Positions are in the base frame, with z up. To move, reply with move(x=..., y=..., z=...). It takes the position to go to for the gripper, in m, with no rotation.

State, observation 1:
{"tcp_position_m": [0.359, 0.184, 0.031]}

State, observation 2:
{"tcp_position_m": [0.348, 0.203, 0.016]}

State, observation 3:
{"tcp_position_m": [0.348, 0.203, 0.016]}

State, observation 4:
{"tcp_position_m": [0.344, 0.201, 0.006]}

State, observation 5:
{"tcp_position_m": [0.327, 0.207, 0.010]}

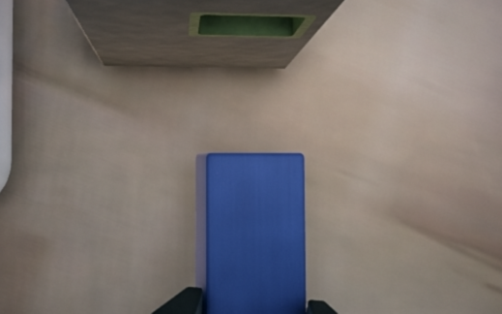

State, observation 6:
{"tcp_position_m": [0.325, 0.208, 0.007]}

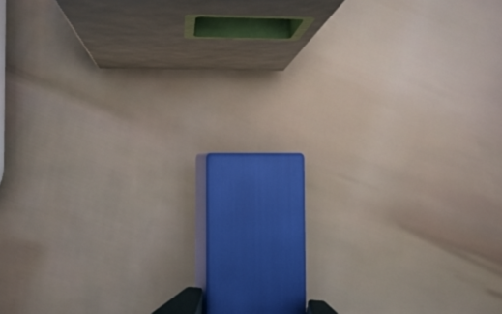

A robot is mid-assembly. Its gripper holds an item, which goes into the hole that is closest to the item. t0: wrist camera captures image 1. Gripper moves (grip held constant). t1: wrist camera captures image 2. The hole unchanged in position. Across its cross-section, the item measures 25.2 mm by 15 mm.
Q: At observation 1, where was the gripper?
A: [0.359, 0.184, 0.031]
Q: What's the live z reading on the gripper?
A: 0.007
